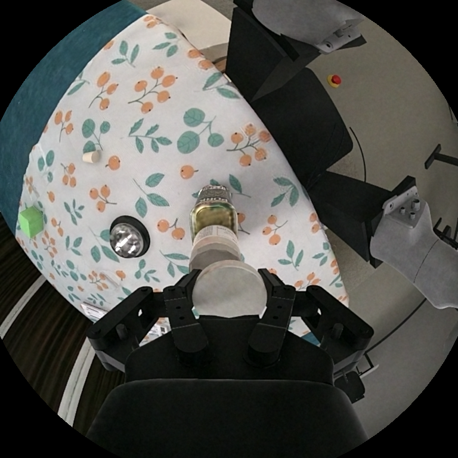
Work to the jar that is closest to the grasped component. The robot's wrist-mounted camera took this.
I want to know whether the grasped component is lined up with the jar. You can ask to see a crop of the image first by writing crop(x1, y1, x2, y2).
crop(150, 220, 290, 360)
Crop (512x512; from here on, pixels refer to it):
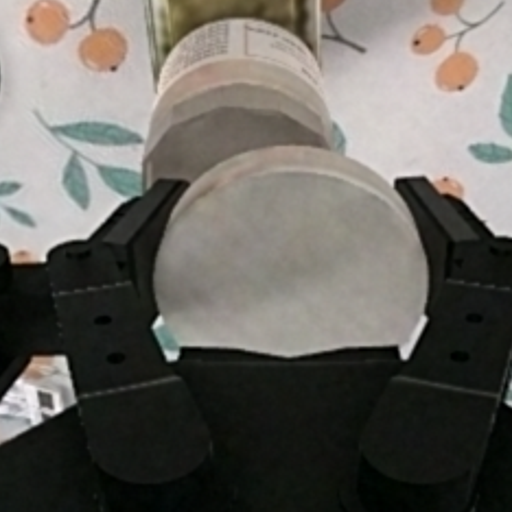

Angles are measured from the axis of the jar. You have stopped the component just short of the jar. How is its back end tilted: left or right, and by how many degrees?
Left, 4°

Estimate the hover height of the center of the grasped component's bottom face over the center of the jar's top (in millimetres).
21.7

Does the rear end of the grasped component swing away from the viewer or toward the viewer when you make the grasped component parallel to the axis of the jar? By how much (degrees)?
15 degrees away

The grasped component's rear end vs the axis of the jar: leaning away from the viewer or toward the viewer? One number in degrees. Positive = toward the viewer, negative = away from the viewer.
15

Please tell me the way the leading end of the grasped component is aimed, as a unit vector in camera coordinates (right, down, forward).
[0.01, -0.17, 0.99]

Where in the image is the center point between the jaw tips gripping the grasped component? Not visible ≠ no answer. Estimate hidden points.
[292, 217]

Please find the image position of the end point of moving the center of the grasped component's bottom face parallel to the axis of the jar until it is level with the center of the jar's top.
[285, 200]

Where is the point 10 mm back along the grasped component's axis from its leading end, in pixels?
[290, 289]

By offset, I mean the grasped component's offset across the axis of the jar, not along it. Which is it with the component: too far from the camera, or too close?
Too far from the camera, 3.0 mm.

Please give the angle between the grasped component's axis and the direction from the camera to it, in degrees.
31

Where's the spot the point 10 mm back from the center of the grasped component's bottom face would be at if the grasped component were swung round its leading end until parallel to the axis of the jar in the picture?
[294, 298]

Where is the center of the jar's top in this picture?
[241, 192]

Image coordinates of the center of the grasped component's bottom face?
[291, 264]
